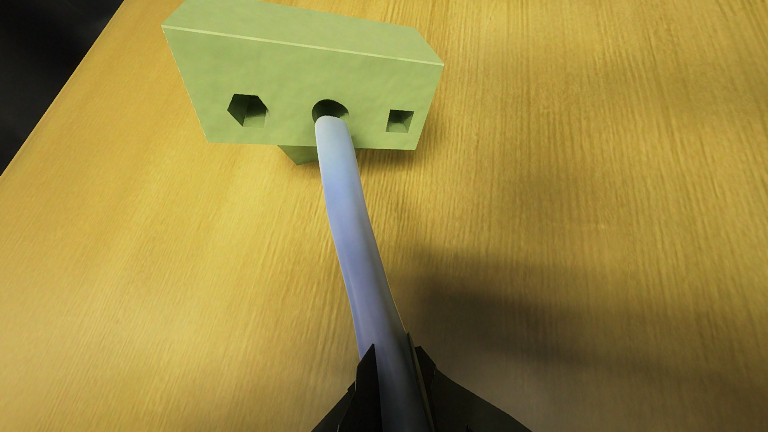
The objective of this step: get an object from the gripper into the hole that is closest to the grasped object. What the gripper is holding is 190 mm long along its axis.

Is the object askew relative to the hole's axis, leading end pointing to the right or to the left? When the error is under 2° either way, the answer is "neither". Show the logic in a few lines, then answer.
Leading end at (329, 126)
50 mm back along its center line: (352, 223)
If it were straight, that would be at (340, 215)
The difference has a component of 11.5 px to the right
At about 3.1 px/mm, that's 11.5 / 3.1 = 3.7 mm
Its rear end leans asin(3.7 / 50) = 4° that way, so its leading end points to the left
Answer: Left
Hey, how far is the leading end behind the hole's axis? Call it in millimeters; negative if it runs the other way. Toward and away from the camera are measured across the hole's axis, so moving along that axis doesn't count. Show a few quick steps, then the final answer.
Leading end at (329, 126), hole at (330, 117)
Gap along the axis ≈ 10.9 mm
Pushed straight in, it lands at (327, 112)
Its miss has a component of 4.7 px toward the viewer
Scale that way ≈ 2.02 px/mm
Offset = 4.7 / 2.02 = 2.3 mm
Answer: -2.3
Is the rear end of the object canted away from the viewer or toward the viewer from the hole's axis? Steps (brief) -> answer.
Leading end at (329, 126)
50 mm back along its center line: (352, 223)
If it were straight, that would be at (340, 215)
The difference has a component of 10.1 px away from the viewer
At about 1.87 px/mm, that's 10.1 / 1.87 = 5.4 mm
Its rear end leans asin(5.4 / 50) = 6° that way, so its leading end points toward the viewer
Answer: Away
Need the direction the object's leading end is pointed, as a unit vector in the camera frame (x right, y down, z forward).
[-0.26, -0.83, 0.50]
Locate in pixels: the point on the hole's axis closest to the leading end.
(332, 130)
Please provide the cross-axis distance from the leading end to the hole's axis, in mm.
2.5 mm
